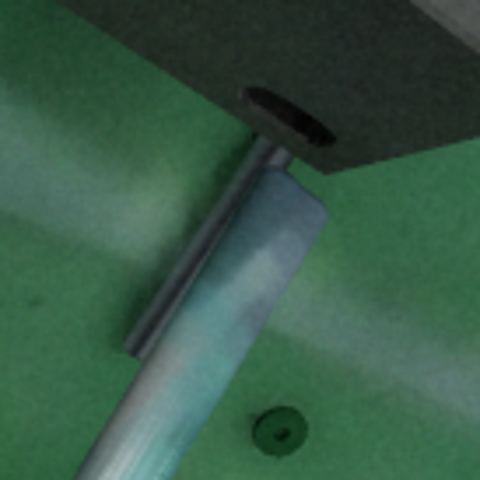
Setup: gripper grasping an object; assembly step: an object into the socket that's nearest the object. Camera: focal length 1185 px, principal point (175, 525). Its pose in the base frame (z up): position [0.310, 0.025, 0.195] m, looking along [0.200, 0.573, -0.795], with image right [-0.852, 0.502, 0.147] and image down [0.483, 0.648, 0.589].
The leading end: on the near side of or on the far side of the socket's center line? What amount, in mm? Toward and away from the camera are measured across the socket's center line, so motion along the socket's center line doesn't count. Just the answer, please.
far side, 0.6 mm
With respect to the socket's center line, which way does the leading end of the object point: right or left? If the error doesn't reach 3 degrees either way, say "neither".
right
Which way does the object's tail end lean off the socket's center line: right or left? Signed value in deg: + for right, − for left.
-8.1
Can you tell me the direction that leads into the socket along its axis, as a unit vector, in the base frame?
[-0.77, -0.38, -0.51]
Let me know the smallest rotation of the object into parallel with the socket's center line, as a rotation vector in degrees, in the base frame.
[-2, -5, 6]
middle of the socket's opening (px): (287, 117)
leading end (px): (298, 188)
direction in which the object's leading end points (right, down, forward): [0.52, -0.85, 0.04]
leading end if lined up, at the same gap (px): (263, 171)
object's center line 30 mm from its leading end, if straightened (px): (184, 453)
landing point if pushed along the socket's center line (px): (321, 134)
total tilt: 8.1 degrees
